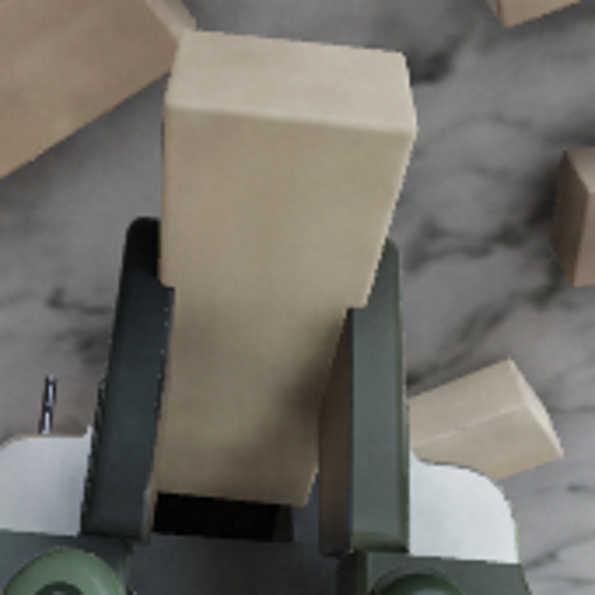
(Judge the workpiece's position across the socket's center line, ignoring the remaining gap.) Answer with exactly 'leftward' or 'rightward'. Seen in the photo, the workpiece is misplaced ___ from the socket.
rightward

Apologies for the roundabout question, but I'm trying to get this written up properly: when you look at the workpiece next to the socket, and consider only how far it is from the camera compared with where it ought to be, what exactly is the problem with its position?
It's too far from the camera

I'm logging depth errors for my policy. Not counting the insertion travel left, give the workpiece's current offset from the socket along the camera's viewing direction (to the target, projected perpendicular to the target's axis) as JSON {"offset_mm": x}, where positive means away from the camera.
{"offset_mm": 2.8}

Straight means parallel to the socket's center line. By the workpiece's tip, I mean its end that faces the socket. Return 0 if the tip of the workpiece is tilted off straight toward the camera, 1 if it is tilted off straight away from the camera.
1

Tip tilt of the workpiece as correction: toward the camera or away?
As correction, the tip should be tilted 6° toward the camera.

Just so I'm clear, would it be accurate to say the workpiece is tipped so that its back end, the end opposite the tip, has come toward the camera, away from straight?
Yes

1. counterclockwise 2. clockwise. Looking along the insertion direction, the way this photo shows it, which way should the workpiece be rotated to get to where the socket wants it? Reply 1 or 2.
1
